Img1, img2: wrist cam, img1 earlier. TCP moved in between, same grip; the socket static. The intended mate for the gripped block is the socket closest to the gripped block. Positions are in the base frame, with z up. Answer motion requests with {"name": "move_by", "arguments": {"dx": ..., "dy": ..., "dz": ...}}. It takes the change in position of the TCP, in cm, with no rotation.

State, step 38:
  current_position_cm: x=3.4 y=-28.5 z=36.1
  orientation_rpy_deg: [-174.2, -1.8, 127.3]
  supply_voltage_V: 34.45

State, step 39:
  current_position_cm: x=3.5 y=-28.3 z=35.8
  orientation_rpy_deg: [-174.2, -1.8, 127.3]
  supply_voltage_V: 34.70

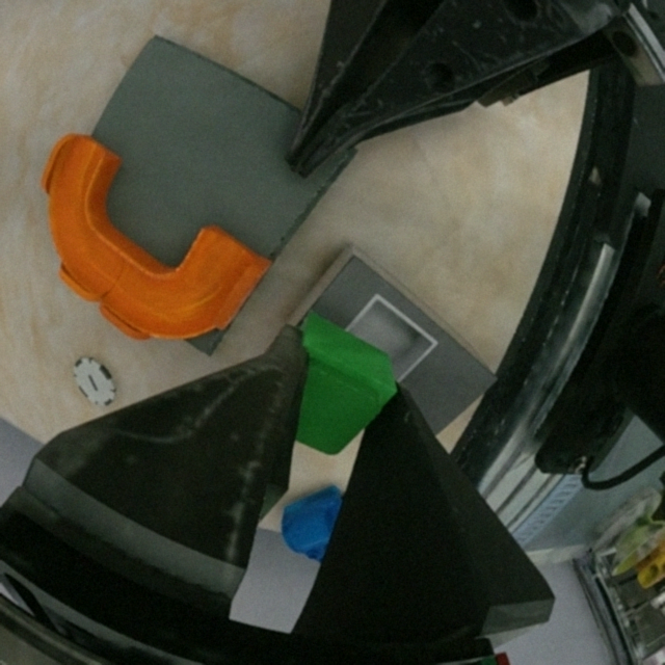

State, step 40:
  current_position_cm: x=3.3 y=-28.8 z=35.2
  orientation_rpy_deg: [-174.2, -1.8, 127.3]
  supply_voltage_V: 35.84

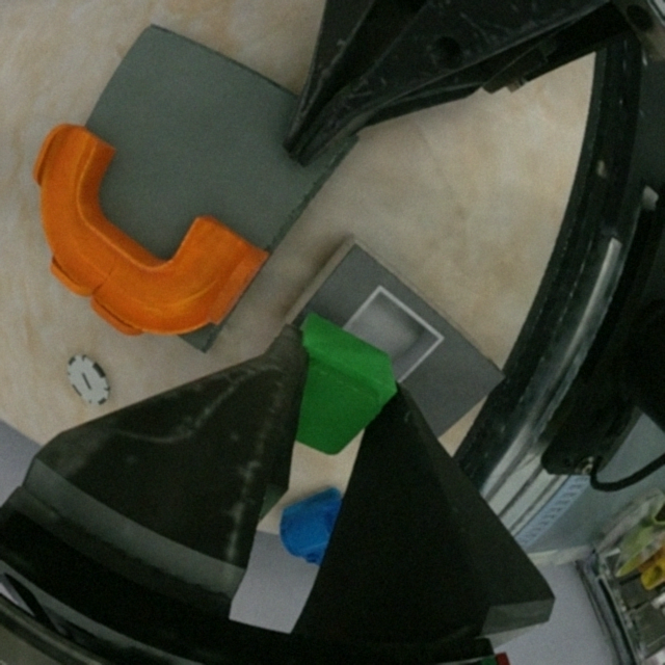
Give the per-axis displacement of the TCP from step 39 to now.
x=-0.2 y=-0.5 z=-0.6

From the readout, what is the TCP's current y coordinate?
-28.8 cm
